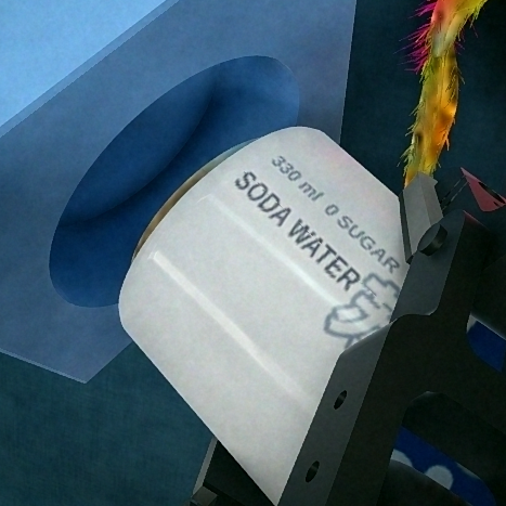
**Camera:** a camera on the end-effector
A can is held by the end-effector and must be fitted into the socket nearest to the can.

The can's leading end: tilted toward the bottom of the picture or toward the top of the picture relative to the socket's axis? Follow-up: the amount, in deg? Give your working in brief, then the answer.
Leading end at [212, 217]
50 mm back along its center line: [360, 367]
If it were straight, that would be at [362, 364]
The difference has a component of 3.0 px toward the bottom of the picture
At about 4.54 px/mm, that's 3.0 / 4.54 = 0.7 mm
Its back end leans asin(0.7 / 50) = 1° that way, so its leading end points toward the top of the picture
So: 1° up
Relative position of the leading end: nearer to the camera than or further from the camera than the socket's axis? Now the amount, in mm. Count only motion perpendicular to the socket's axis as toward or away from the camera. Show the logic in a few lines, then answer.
Leading end at [212, 217], socket at [188, 193]
Gap along the axis ≈ 3.8 mm
Pushed straight in, it lands at [202, 207]
Its miss has a component of 19.5 px further from the camera
Scale that way ≈ 1.77 px/mm
Offset = 19.5 / 1.77 = 11.0 mm
So: 11.0 mm further
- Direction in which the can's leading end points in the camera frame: [-0.68, -0.67, 0.29]
